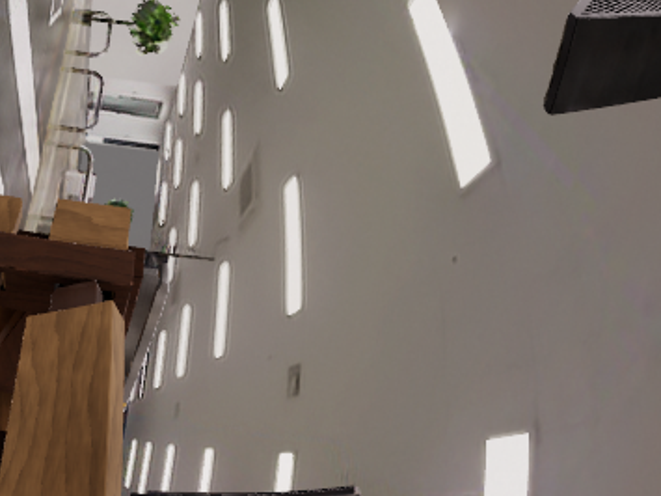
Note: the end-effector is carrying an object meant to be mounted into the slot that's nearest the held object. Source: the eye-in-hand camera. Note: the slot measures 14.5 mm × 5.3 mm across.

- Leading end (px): (77, 287)
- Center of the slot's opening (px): (84, 295)
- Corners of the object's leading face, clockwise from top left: (54, 286), (95, 277), (101, 288), (60, 297)
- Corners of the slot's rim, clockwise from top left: (57, 284), (113, 292), (110, 305), (56, 297)
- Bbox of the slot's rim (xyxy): [56, 284, 113, 305]
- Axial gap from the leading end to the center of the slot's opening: 1.0 mm
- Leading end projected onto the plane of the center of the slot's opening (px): (78, 284)
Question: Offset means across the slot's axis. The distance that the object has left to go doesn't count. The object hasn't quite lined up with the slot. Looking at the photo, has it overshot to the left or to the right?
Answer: It has overshot to the left.
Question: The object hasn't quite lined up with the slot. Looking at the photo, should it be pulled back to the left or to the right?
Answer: It should be pulled back to the right.
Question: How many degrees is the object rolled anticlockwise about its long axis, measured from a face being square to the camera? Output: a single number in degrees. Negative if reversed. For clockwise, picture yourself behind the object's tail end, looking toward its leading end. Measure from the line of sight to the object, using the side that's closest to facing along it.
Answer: 24.6
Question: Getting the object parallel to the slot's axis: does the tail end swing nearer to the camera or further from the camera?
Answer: Further
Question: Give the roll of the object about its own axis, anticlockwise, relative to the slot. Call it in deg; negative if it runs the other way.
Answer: 26.4
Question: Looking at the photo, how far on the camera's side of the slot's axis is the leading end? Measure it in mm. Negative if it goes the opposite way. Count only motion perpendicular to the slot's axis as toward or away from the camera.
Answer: 4.4
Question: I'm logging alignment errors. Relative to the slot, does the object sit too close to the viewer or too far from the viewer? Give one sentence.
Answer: It sits too close to the viewer.
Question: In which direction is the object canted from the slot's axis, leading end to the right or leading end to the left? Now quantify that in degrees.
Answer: Left, 4.0°
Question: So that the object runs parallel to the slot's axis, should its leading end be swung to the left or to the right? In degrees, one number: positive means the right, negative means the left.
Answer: 4.0
